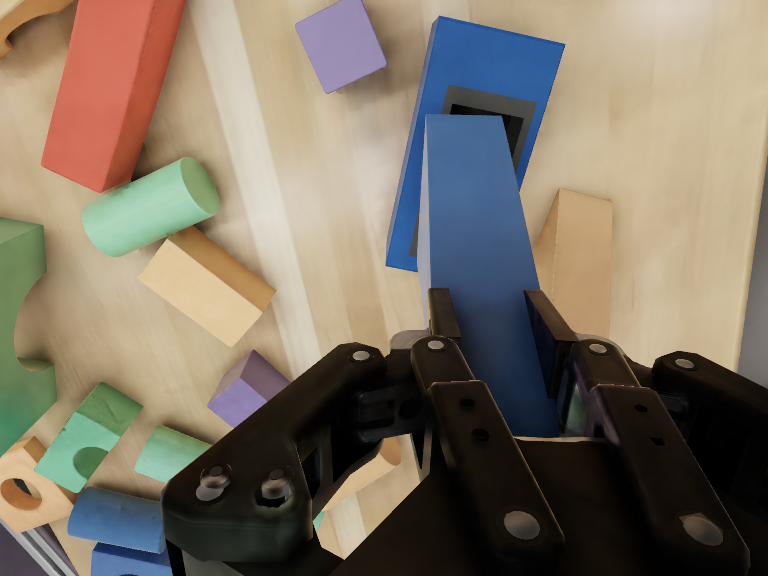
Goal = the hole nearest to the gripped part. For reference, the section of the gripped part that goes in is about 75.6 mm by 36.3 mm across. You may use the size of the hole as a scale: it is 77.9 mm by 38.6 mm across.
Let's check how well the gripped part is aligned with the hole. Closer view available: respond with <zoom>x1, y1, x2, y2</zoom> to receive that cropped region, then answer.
<zoom>270, 0, 690, 420</zoom>
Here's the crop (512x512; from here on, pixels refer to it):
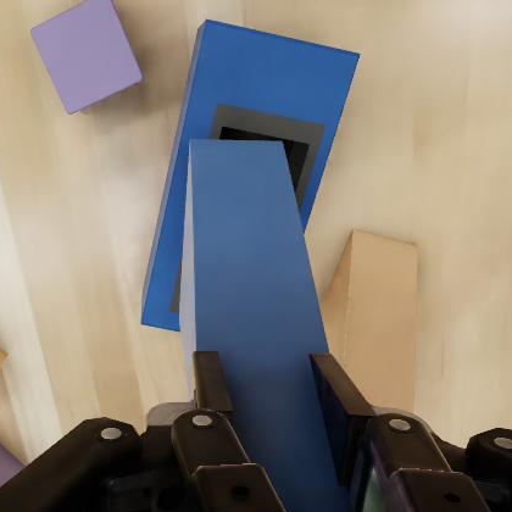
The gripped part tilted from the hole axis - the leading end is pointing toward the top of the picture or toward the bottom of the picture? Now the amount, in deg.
1.2° down
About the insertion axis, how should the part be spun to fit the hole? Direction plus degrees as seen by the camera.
CW 9.5°
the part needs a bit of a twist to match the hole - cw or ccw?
cw
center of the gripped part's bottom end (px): [227, 235]
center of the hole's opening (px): [242, 224]
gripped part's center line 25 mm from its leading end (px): [234, 249]
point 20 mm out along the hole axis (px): [248, 234]
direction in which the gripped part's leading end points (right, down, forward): [0.02, -0.38, 0.92]
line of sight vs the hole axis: 14.6°
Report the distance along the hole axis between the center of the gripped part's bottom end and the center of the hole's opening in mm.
Hard to tell from nearly end-on: roughly 16 to 45 mm. A side view would settle it.
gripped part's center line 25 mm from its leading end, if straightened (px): [234, 250]
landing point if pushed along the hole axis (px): [221, 222]
